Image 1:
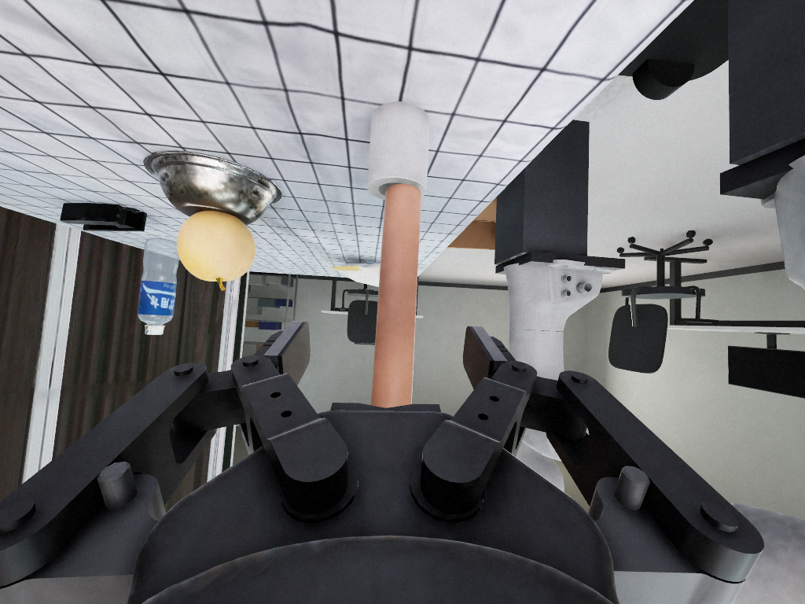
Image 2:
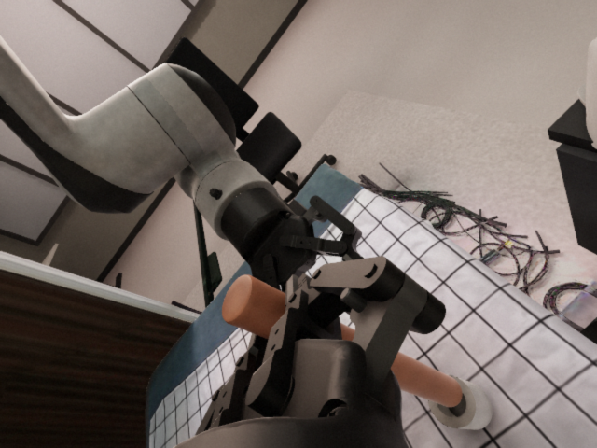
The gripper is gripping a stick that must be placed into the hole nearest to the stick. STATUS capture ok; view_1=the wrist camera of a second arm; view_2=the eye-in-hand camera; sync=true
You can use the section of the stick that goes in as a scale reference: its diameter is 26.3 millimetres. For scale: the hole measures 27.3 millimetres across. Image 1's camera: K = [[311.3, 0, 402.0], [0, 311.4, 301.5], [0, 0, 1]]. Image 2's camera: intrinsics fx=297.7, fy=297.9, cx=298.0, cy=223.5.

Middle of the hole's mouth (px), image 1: (396, 190)
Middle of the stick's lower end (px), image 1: (403, 192)
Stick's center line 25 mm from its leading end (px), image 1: (401, 225)
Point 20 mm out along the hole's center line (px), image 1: (395, 217)
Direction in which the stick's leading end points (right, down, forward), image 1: [0.05, -0.98, 0.17]
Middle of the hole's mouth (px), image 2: (450, 400)
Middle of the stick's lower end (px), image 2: (448, 391)
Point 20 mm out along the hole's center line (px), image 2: (442, 398)
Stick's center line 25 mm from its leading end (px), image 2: (436, 386)
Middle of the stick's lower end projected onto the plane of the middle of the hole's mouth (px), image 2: (449, 391)
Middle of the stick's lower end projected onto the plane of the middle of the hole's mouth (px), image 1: (403, 188)

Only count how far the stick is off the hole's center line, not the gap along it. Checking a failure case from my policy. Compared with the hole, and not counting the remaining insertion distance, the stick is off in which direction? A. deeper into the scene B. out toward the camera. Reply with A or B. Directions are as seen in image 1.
B

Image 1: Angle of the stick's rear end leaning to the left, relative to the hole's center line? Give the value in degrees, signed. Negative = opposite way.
0

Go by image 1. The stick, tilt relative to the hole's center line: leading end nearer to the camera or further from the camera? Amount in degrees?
6° further

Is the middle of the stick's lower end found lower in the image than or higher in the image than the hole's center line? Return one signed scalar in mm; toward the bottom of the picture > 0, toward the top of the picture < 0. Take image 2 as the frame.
-7.0
